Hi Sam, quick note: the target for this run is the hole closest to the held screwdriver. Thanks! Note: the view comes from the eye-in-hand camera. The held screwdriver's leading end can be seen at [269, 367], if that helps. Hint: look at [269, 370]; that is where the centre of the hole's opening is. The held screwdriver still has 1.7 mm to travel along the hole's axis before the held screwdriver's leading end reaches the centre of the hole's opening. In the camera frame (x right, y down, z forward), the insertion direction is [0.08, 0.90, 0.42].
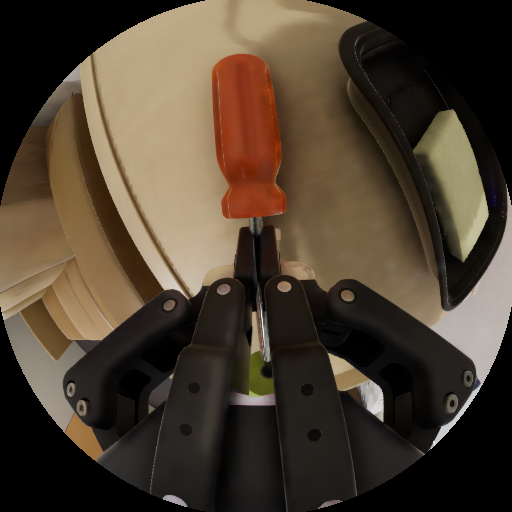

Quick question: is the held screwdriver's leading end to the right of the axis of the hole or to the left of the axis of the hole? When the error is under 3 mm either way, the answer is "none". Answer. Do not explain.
none

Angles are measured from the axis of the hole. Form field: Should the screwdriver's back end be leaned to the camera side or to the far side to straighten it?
The back end should be leaned 8.2° to the camera side.

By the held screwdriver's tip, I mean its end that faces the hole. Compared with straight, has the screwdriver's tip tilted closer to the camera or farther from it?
Closer to the camera.

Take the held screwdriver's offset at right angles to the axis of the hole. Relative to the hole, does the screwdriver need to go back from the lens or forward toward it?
Forward toward the lens, 2 mm.

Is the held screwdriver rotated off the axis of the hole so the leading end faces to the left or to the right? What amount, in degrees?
1.2° right
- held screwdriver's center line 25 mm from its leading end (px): [266, 344]
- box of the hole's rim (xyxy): [261, 364, 277, 377]
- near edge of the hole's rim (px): [269, 377]
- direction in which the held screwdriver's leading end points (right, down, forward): [0.10, 0.95, 0.29]
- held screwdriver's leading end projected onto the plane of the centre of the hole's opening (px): [269, 368]
